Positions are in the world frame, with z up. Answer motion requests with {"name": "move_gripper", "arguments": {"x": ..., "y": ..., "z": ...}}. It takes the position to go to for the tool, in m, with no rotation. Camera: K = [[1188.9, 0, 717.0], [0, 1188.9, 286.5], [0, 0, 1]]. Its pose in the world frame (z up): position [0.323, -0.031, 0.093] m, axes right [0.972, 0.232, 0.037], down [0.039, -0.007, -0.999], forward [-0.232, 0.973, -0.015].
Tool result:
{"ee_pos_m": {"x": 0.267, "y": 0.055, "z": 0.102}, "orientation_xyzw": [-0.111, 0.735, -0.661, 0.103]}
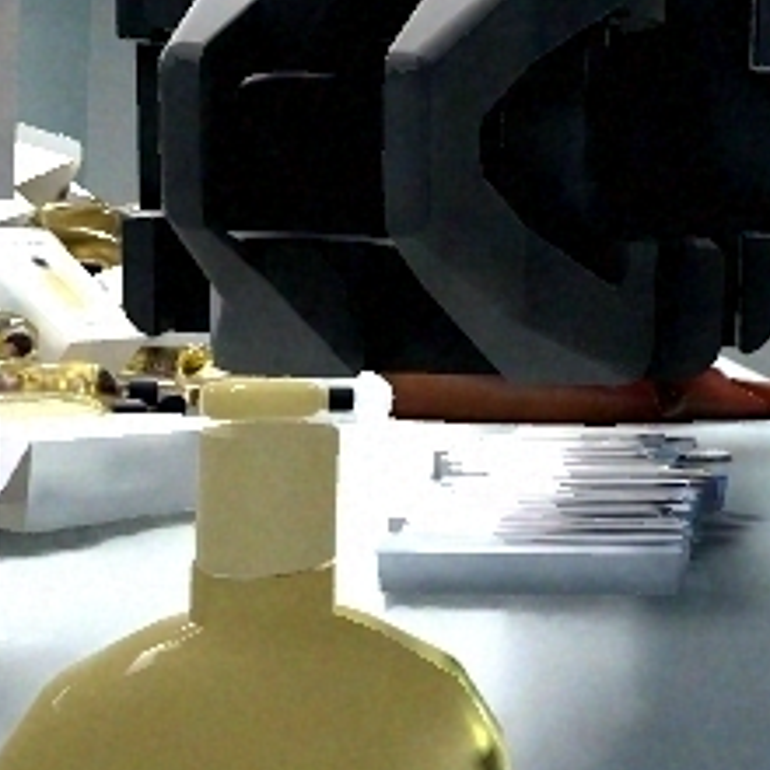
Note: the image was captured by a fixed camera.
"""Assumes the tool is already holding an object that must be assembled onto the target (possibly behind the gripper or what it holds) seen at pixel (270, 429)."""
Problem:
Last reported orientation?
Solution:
[-0.111, 0.735, -0.661, 0.103]
